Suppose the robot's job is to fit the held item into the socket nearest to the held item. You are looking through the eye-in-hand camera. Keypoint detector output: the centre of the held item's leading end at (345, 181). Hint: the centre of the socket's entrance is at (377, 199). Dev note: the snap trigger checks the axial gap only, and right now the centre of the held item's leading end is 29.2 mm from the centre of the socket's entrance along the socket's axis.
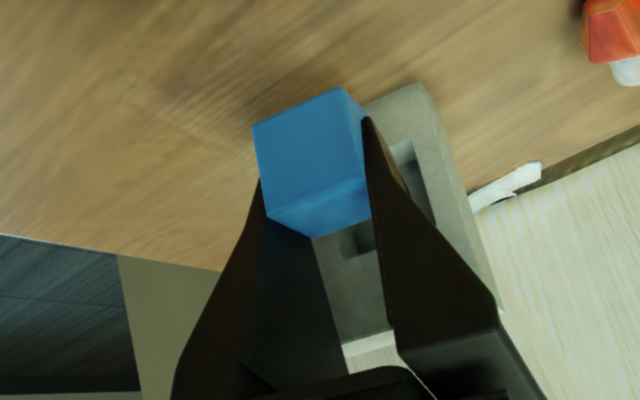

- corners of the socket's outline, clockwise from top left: (323, 173), (410, 137), (437, 228), (342, 261)
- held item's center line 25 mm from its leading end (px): (309, 153)
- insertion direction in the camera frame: [0.45, 0.30, 0.84]
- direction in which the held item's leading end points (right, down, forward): [0.44, 0.28, 0.85]
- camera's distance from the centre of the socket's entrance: 21.9 cm
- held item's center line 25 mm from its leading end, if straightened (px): (308, 152)
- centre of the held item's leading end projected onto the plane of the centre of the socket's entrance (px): (378, 208)

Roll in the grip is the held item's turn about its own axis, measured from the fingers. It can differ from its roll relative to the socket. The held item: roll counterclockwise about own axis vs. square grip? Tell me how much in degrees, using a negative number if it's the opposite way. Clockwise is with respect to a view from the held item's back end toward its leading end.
+1

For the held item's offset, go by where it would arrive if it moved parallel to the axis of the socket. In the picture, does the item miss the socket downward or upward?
It misses downward in the picture.

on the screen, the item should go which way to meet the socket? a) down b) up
b

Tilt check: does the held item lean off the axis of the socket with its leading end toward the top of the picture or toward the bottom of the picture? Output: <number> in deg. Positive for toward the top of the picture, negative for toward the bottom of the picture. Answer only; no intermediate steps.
+1

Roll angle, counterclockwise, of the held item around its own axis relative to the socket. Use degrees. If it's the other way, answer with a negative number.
0
